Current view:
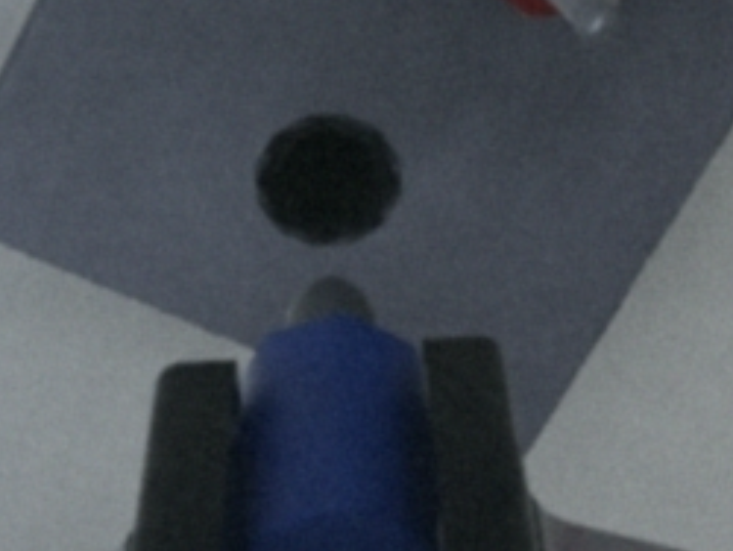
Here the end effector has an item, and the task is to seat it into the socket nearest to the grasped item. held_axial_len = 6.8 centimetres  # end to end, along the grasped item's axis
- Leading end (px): (331, 299)
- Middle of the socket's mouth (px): (328, 180)
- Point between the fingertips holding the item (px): (335, 451)
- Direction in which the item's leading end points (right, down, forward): [-0.06, -0.30, 0.95]
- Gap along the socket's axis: 23.7 mm
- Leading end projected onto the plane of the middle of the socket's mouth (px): (328, 181)
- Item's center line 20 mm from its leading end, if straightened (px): (335, 422)

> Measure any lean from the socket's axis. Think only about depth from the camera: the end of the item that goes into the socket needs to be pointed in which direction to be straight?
Toward the camera
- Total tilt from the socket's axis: 2°
